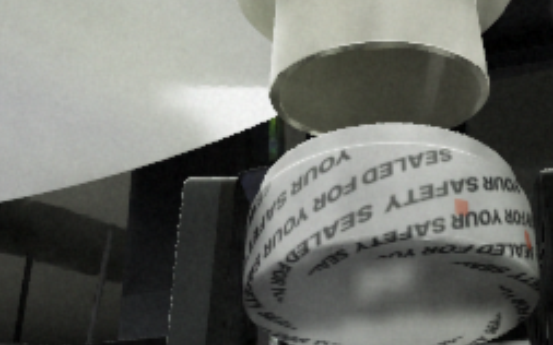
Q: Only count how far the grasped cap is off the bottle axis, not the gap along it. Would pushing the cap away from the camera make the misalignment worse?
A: Yes
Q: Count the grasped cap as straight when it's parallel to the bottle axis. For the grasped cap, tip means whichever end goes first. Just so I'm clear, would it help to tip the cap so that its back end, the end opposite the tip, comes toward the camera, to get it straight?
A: No
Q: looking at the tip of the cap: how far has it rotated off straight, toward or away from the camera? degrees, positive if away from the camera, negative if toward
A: +11°
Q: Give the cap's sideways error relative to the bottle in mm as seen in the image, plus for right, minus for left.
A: +0.8 mm
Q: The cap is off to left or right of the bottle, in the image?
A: Right
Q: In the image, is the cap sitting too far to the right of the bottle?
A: Yes
